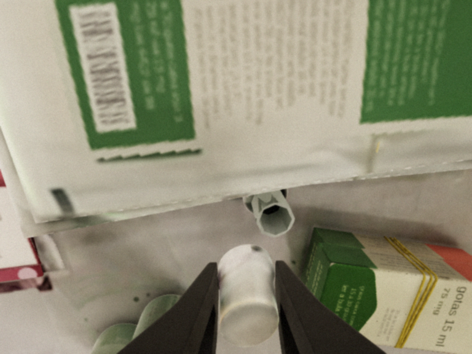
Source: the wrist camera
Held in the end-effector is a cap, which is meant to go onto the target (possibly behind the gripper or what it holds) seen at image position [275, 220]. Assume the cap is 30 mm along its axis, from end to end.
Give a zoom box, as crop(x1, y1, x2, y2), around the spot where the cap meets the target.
crop(140, 134, 360, 354)
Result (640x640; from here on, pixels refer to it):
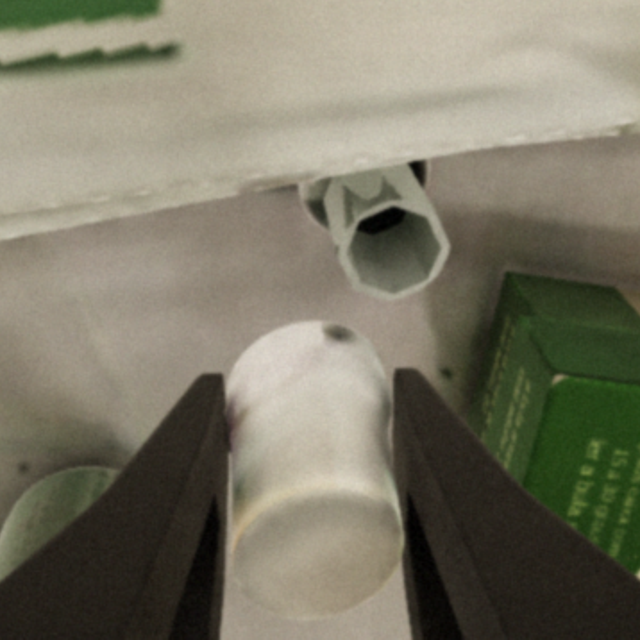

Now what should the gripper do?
Tilt the cap's rear end 3 degrees to the near side, pivoting on its leading end. Move the cap 16.7 mm right and 7.9 mm to the near side. Then slide it straight on.

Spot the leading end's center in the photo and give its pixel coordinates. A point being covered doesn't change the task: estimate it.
(304, 386)

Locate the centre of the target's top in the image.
(393, 251)

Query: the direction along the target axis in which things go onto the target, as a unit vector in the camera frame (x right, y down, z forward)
[-0.03, -0.27, 0.96]

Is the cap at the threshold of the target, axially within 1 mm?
No

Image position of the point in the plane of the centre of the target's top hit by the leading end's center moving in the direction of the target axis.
(298, 319)

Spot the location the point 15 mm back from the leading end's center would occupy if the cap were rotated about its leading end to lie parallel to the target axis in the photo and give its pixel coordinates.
(311, 456)
